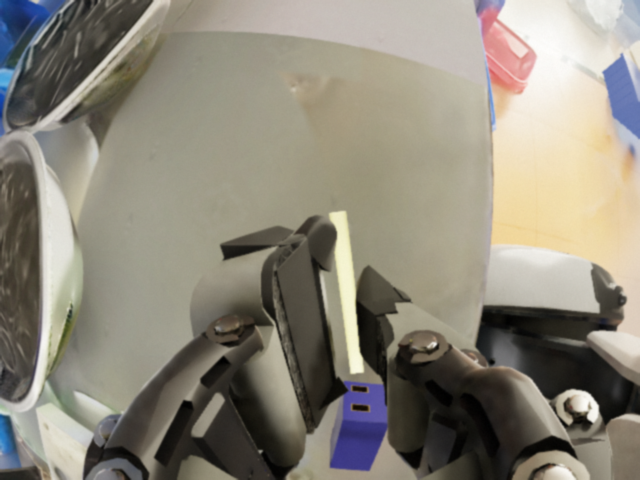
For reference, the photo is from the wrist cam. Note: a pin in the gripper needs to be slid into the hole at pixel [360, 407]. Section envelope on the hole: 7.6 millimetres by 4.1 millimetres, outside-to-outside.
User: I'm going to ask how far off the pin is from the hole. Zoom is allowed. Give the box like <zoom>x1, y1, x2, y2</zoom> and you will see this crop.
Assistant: <zoom>300, 310, 430, 440</zoom>
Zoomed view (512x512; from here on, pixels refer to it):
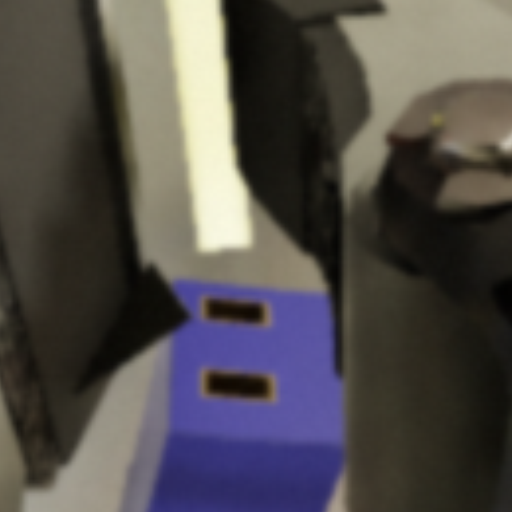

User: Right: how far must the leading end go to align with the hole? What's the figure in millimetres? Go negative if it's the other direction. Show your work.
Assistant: Leading end at (225, 242), hole at (238, 385)
Gap along the axis ≈ 21.5 mm
Pushed straight in, it lands at (190, 382)
Its miss has a component of 46.7 px left
Scale that way ≈ 8.64 px/mm
Offset = 46.7 / 8.64 = 5.4 mm
So: 5.4

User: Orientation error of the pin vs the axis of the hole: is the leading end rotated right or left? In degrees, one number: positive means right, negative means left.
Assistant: 14

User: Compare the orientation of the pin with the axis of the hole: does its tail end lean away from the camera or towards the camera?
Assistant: Towards

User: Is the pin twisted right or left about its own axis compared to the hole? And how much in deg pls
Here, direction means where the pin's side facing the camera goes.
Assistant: Unclear from this view: somewhere between 3° left and 28° right. I'd look again from closer, or from another side.
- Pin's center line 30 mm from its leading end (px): (197, 5)
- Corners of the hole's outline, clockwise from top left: (205, 370), (269, 376), (271, 400), (205, 394)
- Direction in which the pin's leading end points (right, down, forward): [0.15, 0.95, 0.28]
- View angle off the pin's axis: 47°
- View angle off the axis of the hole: 47°
